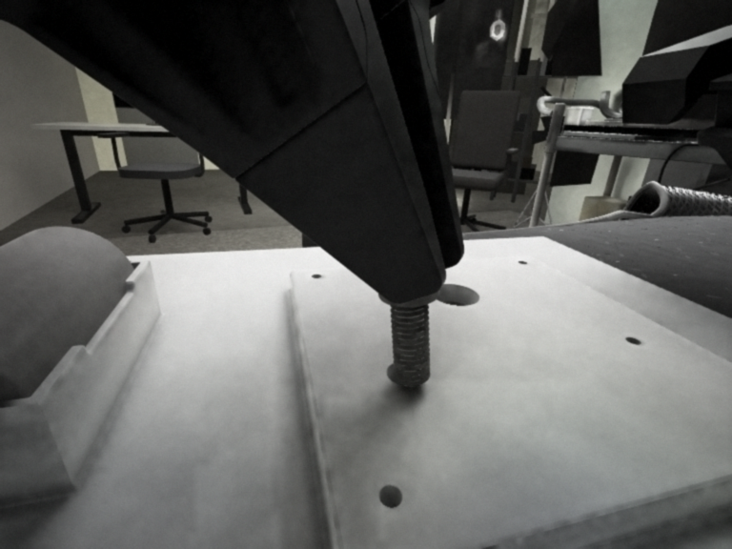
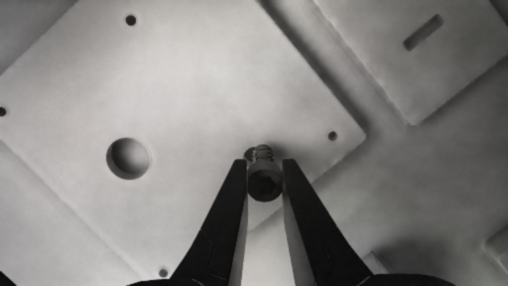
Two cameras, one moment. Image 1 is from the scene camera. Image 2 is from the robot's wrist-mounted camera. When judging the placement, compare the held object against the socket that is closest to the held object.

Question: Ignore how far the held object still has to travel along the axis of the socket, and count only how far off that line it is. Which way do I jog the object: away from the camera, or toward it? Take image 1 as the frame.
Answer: away
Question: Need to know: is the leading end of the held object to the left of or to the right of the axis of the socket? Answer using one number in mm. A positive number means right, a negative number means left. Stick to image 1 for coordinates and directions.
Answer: 2
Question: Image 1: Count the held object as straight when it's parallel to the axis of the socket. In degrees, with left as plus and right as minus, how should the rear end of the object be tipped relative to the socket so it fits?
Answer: -7.0°
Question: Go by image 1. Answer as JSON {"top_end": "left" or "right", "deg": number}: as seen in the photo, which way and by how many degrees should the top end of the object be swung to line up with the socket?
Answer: {"top_end": "right", "deg": 7.0}
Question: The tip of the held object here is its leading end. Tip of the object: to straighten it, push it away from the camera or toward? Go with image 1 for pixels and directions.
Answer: Away
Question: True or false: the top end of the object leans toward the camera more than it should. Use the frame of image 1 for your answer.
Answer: False
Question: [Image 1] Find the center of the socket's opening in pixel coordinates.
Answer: (405, 372)
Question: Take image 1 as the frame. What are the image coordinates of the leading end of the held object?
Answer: (412, 376)
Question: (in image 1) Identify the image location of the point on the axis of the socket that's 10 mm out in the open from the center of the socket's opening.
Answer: (408, 337)
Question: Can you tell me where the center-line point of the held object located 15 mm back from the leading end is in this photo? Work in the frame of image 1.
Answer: (409, 317)
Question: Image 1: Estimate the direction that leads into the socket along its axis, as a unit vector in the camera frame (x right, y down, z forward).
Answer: [-0.04, 0.92, 0.39]
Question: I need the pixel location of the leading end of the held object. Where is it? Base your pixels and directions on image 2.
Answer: (262, 153)
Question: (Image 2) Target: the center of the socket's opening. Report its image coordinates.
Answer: (254, 158)
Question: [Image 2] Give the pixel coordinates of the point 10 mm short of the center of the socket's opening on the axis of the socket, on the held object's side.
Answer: (255, 165)
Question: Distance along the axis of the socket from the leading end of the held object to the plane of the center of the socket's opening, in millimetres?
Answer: 2 mm
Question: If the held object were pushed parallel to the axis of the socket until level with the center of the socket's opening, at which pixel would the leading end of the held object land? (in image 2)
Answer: (262, 151)
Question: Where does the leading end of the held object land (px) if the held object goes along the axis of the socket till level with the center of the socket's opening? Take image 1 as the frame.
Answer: (411, 383)
